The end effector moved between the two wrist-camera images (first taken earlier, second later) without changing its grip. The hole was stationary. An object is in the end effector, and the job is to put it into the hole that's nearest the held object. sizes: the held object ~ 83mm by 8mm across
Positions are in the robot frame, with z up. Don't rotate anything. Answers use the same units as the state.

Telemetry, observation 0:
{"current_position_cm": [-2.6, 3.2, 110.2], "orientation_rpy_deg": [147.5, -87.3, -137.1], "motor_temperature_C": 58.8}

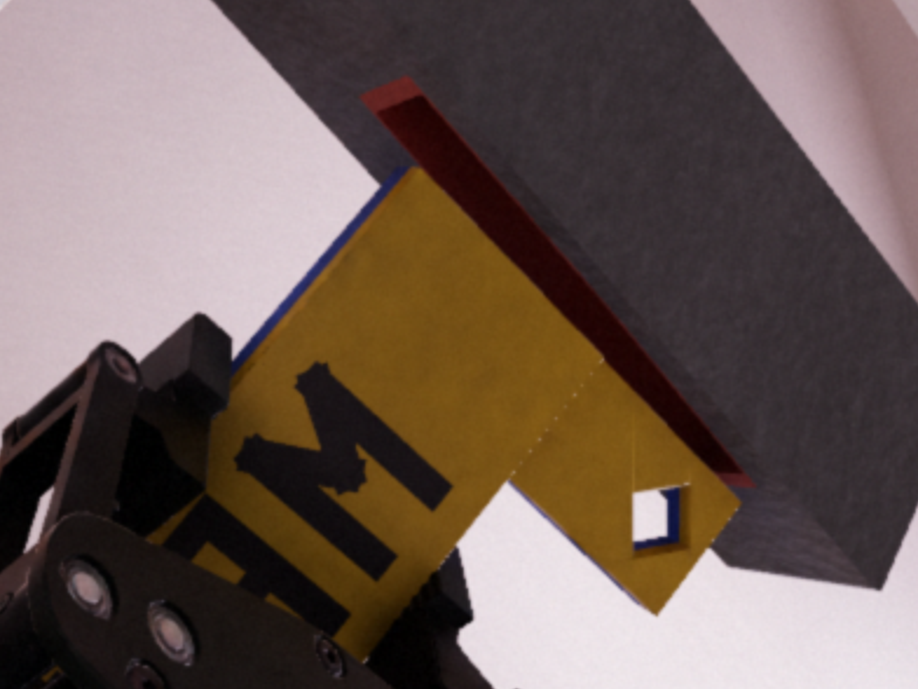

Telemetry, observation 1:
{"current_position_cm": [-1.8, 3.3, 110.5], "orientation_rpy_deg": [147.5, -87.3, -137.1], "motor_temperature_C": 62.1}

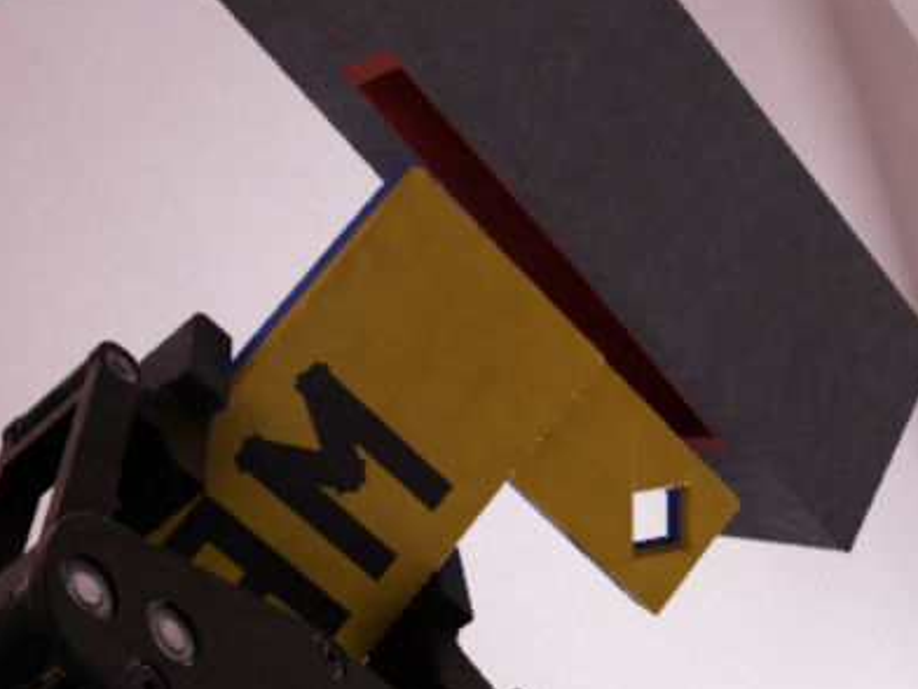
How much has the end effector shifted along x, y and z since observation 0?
[0.8, 0.1, 0.3]
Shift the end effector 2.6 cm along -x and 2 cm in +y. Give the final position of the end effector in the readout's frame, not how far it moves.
[-4.4, 5.3, 110.5]
